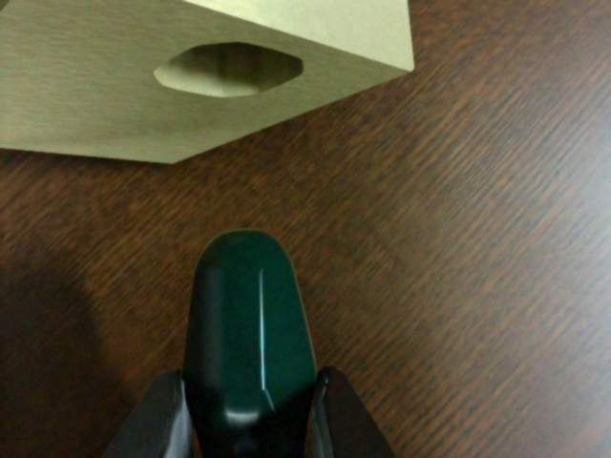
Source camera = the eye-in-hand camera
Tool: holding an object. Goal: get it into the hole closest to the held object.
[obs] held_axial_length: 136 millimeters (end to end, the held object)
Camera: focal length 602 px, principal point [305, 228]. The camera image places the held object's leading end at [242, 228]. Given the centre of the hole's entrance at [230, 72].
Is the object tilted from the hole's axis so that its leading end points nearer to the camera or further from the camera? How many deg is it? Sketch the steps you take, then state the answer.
Leading end at [242, 228]
30 mm back along its center line: [252, 421]
If it were straight, that would be at [257, 425]
The difference has a component of 3.7 px further from the camera
At about 1.41 px/mm, that's 3.7 / 1.41 = 2.6 mm
Its rear end leans asin(2.6 / 30) = 5° that way, so its leading end points nearer to the camera
=> 5° nearer
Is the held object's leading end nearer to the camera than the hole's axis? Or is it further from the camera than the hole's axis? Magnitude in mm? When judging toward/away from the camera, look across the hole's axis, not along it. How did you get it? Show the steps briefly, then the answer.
Leading end at [242, 228], hole at [230, 72]
Gap along the axis ≈ 23.4 mm
Pushed straight in, it lands at [231, 82]
Its miss has a component of 10.2 px further from the camera
Scale that way ≈ 2.27 px/mm
Offset = 10.2 / 2.27 = 4.5 mm
=> 4.5 mm further
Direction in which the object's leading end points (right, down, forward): [-0.06, -1.00, 0.01]
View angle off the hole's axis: 70°
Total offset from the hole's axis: 4.5 mm
